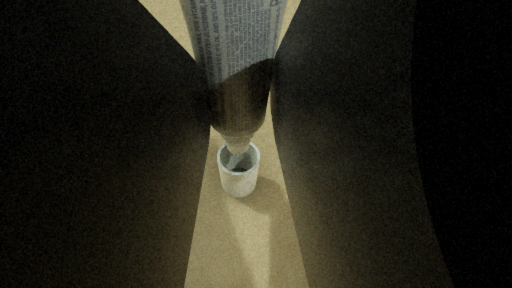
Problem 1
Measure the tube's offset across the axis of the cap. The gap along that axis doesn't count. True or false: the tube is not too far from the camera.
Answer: True
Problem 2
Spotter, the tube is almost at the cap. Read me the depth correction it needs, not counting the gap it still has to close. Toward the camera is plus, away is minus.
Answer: -2 mm
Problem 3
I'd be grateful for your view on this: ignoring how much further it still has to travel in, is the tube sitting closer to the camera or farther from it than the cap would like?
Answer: closer
